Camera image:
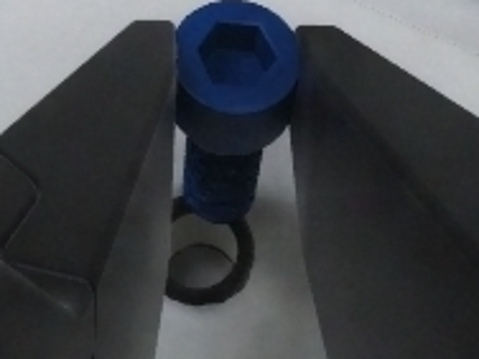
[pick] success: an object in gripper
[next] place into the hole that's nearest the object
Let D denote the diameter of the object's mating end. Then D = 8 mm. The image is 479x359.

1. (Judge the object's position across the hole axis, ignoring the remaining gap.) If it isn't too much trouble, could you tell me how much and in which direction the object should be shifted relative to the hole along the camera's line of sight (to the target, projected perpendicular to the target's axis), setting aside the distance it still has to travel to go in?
3.9 mm toward the camera

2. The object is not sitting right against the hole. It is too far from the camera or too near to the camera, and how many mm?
Too far from the camera, by 3.9 mm.

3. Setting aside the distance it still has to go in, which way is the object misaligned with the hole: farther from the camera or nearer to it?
Farther

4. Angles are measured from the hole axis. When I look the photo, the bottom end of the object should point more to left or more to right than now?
right

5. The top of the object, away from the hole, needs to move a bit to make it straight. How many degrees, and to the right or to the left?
4° to the left

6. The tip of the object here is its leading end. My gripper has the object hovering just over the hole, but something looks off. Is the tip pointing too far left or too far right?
Too far left.

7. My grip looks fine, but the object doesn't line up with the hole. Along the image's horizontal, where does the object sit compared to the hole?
To the right of it.

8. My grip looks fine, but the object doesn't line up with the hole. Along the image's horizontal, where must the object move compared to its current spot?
To the left of it.
